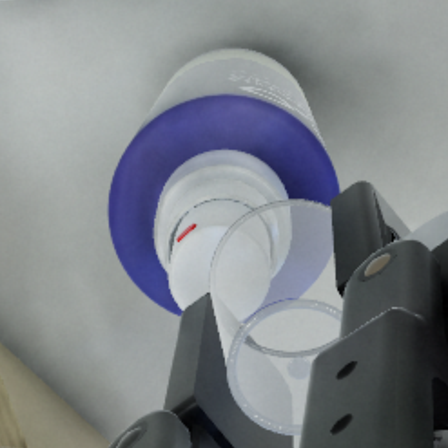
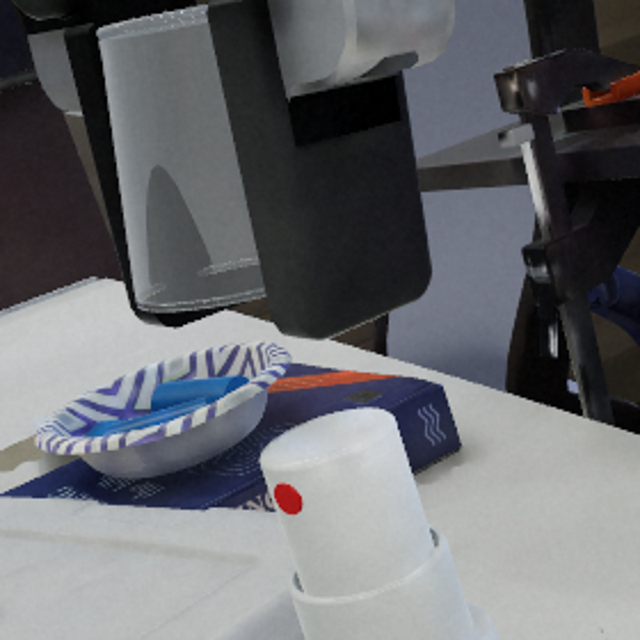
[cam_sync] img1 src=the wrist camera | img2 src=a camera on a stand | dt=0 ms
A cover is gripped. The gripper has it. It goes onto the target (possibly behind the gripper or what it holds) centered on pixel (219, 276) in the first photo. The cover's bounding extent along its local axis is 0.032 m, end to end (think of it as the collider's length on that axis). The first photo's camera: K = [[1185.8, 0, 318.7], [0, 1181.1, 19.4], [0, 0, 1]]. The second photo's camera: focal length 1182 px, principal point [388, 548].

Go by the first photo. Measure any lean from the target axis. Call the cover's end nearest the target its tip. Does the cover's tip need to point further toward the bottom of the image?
Yes
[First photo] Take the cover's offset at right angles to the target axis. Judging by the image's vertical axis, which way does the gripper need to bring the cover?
Down
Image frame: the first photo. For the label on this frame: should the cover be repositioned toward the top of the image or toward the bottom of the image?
Bottom
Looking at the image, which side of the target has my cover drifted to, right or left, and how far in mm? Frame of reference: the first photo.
Right, 11.9 mm
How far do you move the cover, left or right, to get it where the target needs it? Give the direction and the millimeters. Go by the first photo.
11.9 mm left
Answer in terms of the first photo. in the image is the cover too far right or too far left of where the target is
too far right
